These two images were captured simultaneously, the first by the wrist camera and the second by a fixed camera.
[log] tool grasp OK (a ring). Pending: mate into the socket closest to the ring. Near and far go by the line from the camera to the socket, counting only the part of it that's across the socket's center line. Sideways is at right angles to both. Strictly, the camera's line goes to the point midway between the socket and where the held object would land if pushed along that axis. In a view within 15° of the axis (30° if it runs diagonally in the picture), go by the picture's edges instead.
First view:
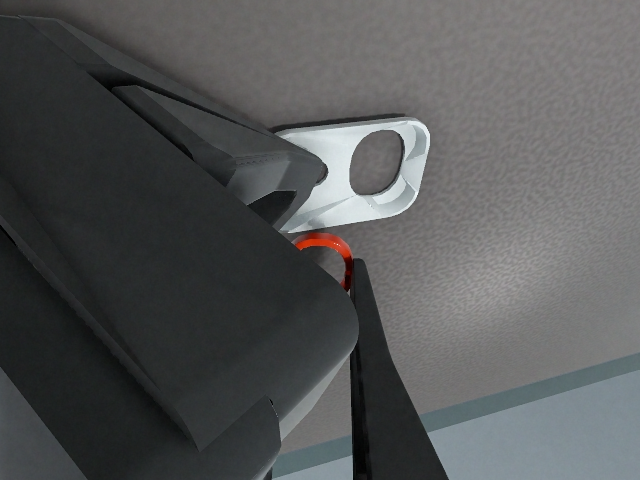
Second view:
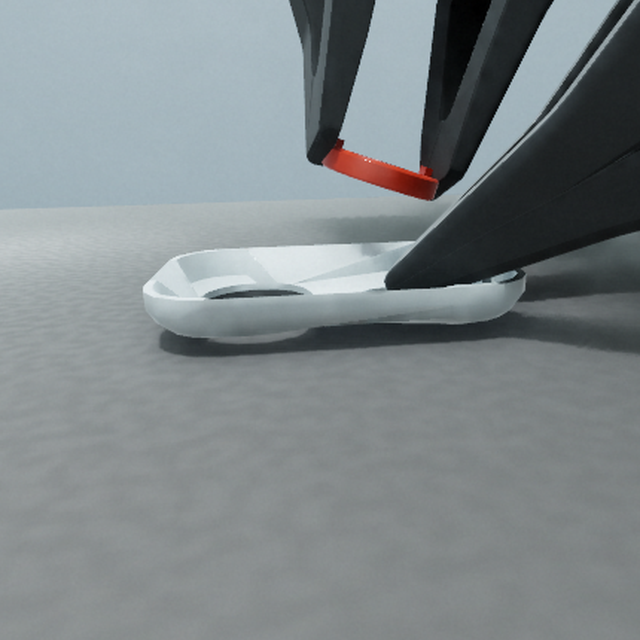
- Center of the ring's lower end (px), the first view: [318, 265]
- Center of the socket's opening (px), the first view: [345, 179]
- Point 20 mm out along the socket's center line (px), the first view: [368, 220]
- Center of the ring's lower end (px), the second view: [375, 181]
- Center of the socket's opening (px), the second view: [333, 266]
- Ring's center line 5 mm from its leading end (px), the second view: [383, 156]
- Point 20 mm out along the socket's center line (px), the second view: [329, 132]
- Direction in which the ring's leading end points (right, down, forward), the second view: [-0.30, 0.92, 0.27]
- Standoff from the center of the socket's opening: 11 mm
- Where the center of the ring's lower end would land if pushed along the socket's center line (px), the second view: [375, 239]
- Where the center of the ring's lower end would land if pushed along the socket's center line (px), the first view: [309, 242]
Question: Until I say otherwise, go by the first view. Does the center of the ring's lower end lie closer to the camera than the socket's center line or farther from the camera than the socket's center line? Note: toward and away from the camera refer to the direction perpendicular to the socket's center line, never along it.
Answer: Farther
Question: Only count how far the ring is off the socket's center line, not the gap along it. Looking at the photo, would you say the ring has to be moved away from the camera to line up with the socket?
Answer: No
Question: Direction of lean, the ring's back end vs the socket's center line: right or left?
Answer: Left
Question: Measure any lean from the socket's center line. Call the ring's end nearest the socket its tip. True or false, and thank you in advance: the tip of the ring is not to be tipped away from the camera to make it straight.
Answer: True
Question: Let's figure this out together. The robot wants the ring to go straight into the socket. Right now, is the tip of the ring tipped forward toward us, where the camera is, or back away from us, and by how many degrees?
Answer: Back away from us, 10 degrees.
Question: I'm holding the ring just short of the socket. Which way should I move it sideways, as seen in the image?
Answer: Right.
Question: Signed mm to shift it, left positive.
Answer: -19 mm
